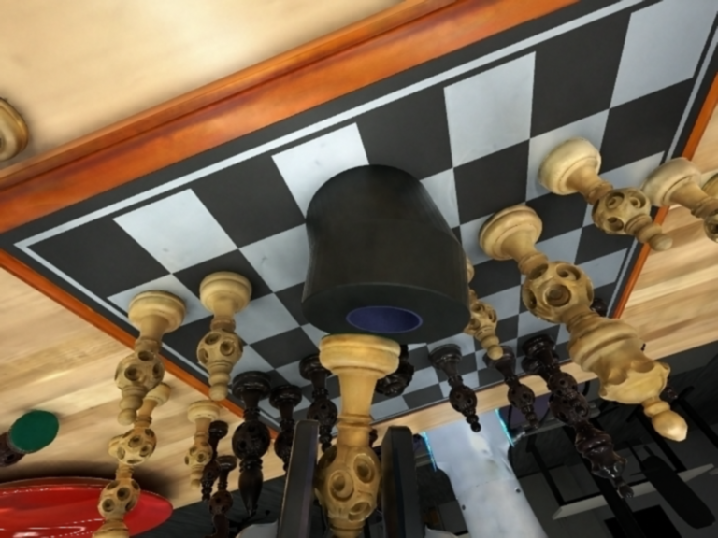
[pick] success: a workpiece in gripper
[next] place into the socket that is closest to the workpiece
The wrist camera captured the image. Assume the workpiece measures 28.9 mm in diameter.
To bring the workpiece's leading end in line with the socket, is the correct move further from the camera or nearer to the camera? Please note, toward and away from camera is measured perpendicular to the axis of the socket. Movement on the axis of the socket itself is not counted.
further
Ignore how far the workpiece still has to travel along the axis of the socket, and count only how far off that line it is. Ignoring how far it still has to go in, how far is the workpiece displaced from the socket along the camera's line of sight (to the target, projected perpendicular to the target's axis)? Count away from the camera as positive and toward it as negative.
-22.1 mm
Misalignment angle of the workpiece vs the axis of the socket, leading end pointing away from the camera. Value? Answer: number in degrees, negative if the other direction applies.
-3
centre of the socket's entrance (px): [383, 320]
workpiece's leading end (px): [360, 342]
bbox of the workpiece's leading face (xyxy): [320, 331, 400, 351]
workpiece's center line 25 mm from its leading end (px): [355, 417]
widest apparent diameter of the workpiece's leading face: 80 px
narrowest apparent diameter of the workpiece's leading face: 19 px
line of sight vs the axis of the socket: 70°
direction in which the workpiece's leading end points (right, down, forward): [0.07, -0.90, 0.43]
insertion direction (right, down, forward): [0.08, -0.88, 0.48]
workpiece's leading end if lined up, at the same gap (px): [382, 359]
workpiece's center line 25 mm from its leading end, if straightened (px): [354, 417]
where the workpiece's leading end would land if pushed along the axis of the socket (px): [363, 299]
